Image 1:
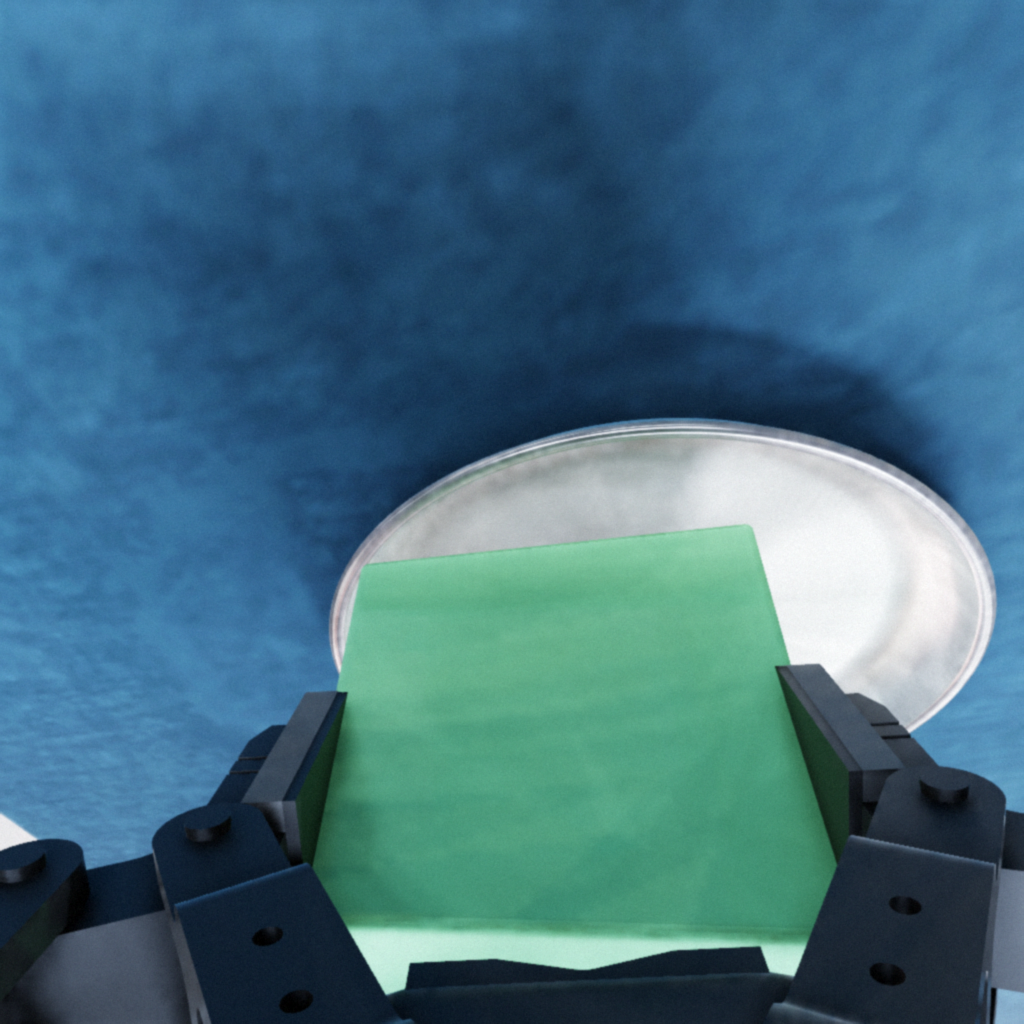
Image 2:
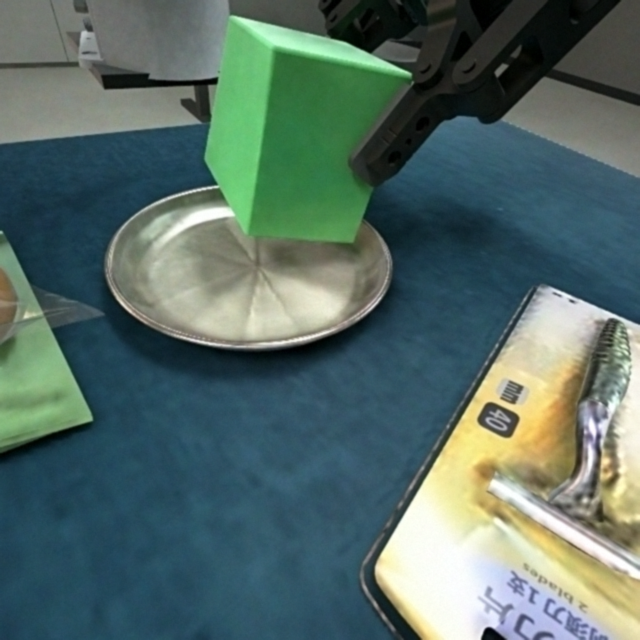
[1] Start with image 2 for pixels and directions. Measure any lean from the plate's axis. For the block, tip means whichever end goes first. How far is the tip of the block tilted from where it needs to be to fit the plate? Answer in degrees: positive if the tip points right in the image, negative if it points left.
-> -14.9°
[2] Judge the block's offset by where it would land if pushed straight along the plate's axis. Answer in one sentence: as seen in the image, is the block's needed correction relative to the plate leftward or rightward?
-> Its needed correction is leftward.
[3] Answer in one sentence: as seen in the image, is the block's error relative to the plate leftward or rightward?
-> Its error is rightward.
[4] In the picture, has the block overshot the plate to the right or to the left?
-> It has overshot to the right.
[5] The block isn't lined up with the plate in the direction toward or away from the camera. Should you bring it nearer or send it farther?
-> Nearer
